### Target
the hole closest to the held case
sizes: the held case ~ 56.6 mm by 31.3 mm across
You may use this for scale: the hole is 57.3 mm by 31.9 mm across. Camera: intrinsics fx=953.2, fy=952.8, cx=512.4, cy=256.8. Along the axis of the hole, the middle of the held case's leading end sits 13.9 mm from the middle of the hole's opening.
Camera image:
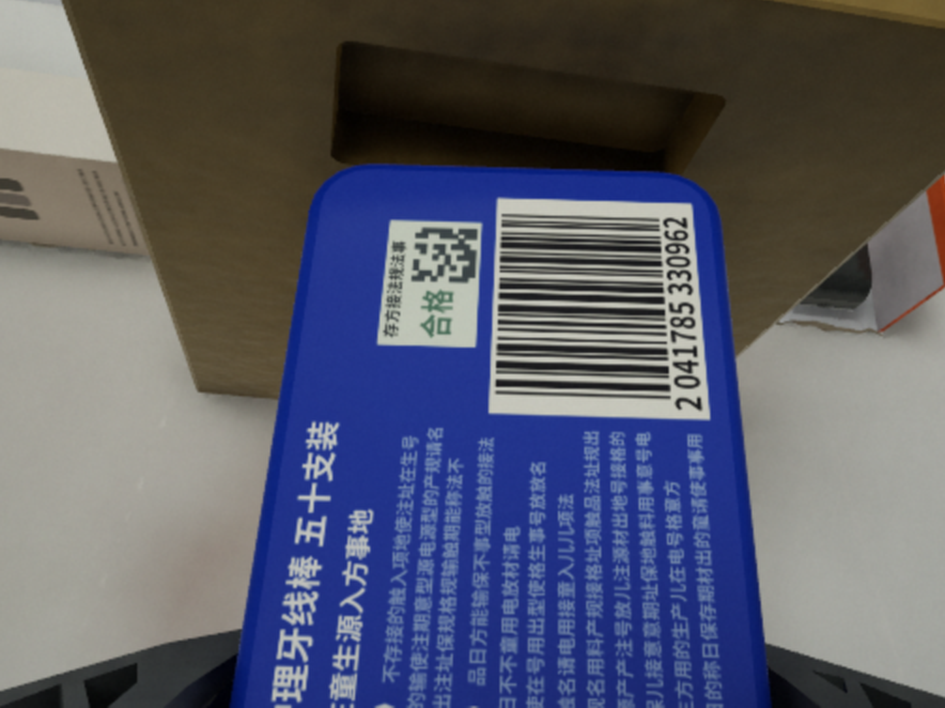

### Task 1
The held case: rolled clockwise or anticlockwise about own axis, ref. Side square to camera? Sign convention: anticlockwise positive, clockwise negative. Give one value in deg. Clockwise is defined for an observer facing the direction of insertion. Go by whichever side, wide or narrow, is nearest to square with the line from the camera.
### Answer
-0.1
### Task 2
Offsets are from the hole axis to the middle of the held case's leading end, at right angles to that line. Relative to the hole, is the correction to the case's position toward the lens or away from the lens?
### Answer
Toward the lens
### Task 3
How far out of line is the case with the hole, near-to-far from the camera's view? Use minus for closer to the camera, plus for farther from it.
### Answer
+3.5 mm
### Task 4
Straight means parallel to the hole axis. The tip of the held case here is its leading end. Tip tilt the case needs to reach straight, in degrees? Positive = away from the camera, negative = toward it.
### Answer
-3.8°
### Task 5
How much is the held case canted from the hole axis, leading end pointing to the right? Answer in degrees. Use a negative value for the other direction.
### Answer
-0.5
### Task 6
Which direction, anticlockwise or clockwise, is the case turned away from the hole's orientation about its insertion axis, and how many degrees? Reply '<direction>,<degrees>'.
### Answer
anticlockwise,9.8
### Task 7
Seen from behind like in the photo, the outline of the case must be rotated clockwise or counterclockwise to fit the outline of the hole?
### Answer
clockwise
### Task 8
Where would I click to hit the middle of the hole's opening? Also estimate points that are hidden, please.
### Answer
(518, 131)
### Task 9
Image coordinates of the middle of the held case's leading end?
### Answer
(515, 221)
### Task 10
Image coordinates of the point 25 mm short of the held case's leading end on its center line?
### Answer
(510, 372)
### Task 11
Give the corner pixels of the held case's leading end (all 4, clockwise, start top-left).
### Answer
(338, 155), (695, 165), (662, 275), (364, 266)
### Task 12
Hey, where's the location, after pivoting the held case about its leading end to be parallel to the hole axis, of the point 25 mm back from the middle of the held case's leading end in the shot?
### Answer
(508, 377)
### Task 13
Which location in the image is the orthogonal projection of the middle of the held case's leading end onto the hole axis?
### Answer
(515, 209)
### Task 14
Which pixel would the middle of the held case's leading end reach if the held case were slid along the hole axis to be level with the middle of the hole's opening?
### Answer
(518, 144)
